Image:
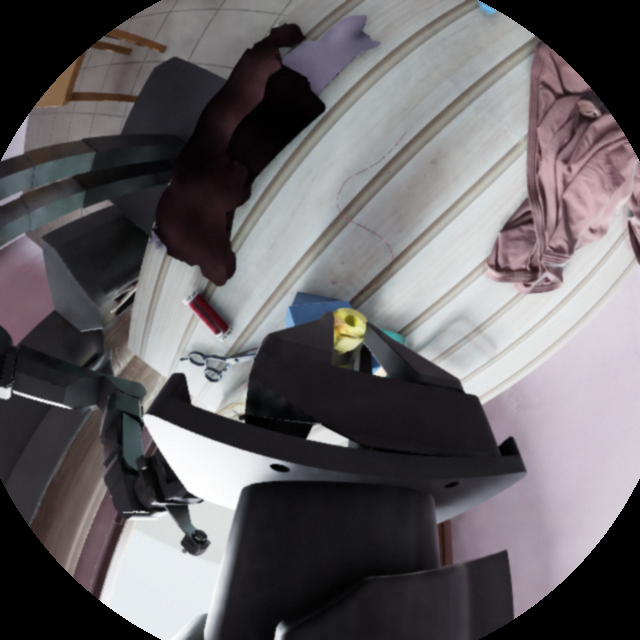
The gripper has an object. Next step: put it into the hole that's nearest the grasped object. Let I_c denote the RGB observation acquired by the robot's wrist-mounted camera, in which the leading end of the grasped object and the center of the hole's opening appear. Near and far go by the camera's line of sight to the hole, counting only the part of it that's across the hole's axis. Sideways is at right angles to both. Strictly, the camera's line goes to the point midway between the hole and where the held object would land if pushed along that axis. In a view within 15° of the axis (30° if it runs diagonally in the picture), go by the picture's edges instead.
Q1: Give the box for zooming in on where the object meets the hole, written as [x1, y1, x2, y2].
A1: [300, 270, 400, 370]
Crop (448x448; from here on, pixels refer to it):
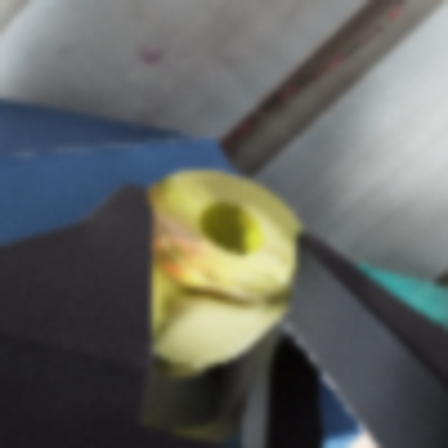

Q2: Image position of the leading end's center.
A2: (168, 338)

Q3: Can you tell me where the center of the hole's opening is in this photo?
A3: (159, 345)

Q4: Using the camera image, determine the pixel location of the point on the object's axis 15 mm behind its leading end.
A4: (208, 269)

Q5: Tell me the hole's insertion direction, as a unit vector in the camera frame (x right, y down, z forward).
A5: [-0.24, 0.62, 0.75]

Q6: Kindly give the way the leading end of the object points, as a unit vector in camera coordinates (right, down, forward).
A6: [-0.29, 0.66, 0.70]

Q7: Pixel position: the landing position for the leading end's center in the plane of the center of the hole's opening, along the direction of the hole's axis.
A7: (162, 349)

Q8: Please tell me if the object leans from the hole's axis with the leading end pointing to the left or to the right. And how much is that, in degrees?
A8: 1° left

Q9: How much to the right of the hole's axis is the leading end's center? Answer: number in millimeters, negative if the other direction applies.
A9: +1

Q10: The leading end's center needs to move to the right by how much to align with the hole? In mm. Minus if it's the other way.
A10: -1

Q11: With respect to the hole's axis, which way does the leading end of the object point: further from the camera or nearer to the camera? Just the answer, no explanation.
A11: Nearer
